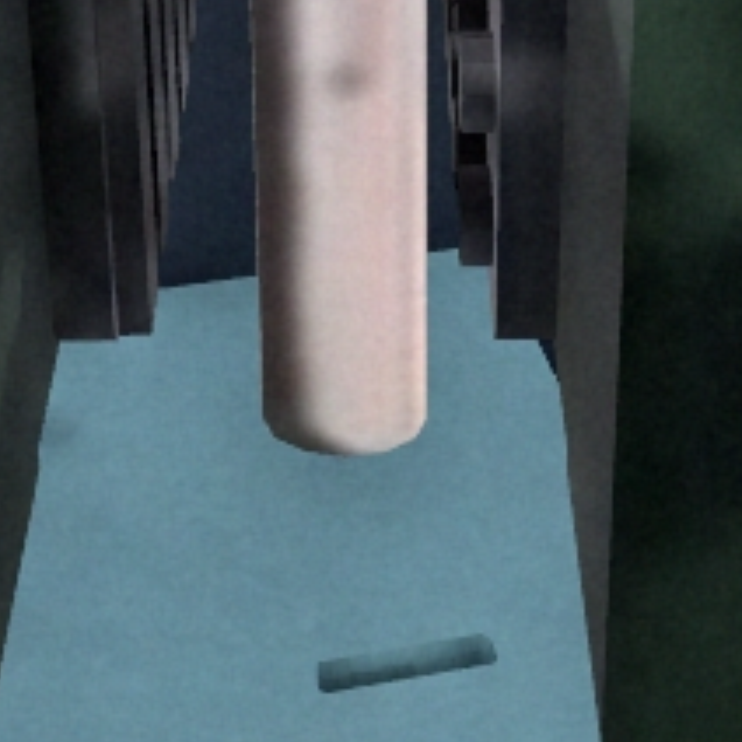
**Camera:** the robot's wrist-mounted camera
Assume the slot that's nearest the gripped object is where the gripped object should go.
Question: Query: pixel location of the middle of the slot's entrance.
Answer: [405, 662]
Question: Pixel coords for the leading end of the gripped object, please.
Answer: [344, 452]
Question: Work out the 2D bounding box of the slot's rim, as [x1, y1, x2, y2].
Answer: [311, 632, 499, 694]
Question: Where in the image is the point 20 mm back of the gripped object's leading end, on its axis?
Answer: [341, 196]
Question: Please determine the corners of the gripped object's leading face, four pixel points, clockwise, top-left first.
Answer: [276, 444], [413, 445], [414, 460], [275, 458]
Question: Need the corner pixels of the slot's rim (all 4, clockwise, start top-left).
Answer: [311, 663], [488, 632], [499, 662], [319, 694]
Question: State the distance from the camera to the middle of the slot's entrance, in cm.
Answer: 15.8 cm
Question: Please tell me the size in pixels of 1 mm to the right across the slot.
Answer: 14.5
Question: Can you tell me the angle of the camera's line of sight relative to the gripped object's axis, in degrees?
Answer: 53
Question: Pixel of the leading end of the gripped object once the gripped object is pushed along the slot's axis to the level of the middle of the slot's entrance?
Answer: [346, 604]
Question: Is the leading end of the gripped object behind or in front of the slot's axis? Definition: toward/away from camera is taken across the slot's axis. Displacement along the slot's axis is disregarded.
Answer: Behind
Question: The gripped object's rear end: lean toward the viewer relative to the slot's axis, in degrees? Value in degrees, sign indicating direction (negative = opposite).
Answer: -1
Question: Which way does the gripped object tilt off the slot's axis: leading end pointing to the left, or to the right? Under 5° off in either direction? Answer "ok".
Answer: ok
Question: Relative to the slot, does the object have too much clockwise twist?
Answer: Yes.
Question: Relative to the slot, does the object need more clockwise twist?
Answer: No.
